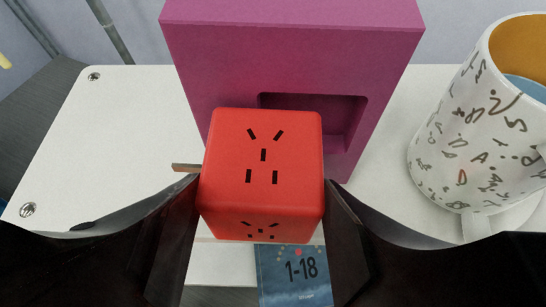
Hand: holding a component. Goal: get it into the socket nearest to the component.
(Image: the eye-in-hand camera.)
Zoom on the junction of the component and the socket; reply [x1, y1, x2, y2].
[140, 0, 430, 290]
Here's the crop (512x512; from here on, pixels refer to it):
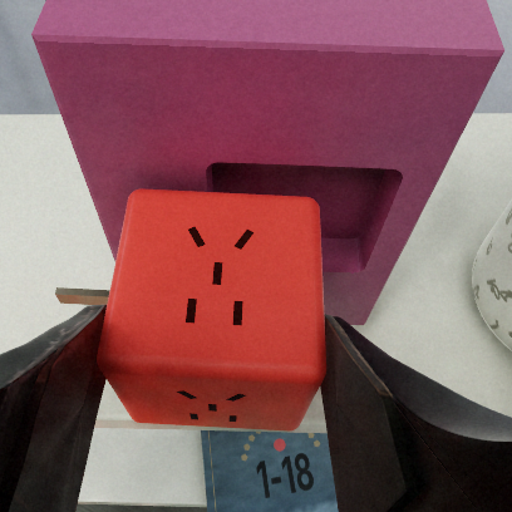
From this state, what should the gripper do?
Shift the component 25 mm right and 4 mm toward the camera. Then push it straight in.
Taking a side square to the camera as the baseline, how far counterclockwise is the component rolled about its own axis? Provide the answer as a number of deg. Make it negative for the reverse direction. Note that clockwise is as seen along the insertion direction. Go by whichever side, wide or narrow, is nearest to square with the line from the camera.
2
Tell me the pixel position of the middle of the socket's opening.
[295, 225]
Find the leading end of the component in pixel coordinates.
[224, 239]
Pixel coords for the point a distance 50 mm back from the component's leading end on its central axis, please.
[215, 372]
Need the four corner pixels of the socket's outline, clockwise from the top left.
[205, 161], [406, 169], [363, 273], [212, 266]
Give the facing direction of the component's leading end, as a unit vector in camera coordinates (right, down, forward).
[0.05, -0.86, 0.50]
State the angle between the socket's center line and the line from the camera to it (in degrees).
53°
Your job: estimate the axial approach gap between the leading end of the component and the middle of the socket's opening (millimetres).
4 mm
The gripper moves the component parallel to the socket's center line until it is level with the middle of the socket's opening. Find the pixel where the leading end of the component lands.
[225, 230]
